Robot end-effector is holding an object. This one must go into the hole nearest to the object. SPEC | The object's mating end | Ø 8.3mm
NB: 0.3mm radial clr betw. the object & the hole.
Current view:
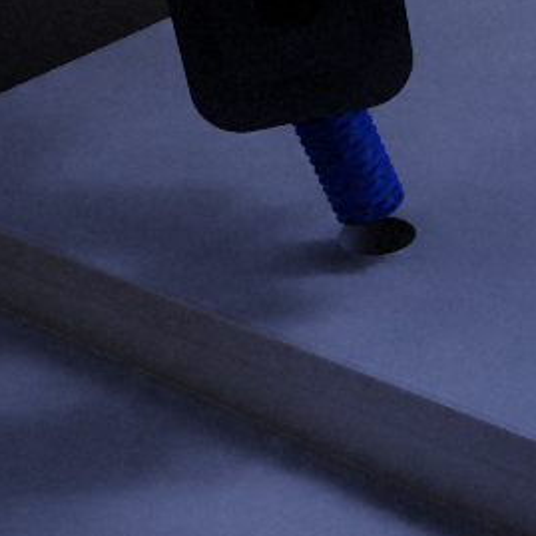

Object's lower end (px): x=371, y=207
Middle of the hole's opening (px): x=376, y=234
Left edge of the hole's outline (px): x=338, y=237
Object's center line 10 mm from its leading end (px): x=337, y=133
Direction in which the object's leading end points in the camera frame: [0.36, 0.80, 0.48]
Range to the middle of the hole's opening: 16.0 cm
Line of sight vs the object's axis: 62.8 degrees
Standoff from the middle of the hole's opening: 6 mm
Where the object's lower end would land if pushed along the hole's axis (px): x=374, y=250

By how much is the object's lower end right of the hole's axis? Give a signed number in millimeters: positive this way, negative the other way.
0

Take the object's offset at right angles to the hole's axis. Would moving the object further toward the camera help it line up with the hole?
No

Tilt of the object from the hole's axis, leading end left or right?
Right

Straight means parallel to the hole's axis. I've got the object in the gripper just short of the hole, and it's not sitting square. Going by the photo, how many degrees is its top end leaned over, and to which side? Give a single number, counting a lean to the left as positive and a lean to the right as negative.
18.1°
